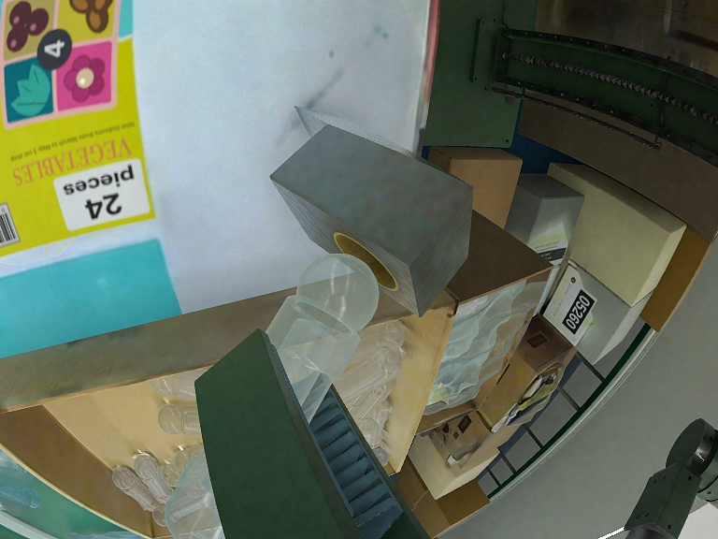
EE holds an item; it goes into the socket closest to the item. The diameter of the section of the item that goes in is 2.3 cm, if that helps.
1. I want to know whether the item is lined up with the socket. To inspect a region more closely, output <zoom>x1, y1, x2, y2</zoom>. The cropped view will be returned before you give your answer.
<zoom>190, 170, 460, 440</zoom>
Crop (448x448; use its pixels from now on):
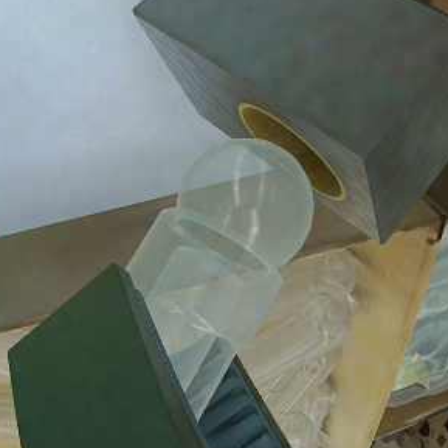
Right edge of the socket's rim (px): [339, 196]
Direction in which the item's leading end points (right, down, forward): [0.46, -0.80, 0.37]
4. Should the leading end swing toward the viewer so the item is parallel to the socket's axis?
Yes
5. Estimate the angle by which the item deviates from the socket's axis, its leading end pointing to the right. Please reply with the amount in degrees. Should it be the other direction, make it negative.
-11
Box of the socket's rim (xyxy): [242, 107, 341, 197]
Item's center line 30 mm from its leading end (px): [191, 300]
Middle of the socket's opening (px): [290, 153]
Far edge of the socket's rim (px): [281, 163]
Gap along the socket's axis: 2.2 mm
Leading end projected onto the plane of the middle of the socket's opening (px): [285, 143]
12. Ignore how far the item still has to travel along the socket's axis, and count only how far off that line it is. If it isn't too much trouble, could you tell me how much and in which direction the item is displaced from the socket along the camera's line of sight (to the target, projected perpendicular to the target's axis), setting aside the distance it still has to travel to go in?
3.1 mm toward the camera
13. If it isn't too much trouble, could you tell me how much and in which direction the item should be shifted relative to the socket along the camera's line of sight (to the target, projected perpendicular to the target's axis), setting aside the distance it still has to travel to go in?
3.1 mm away from the camera
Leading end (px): [277, 152]
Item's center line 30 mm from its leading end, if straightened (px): [163, 280]
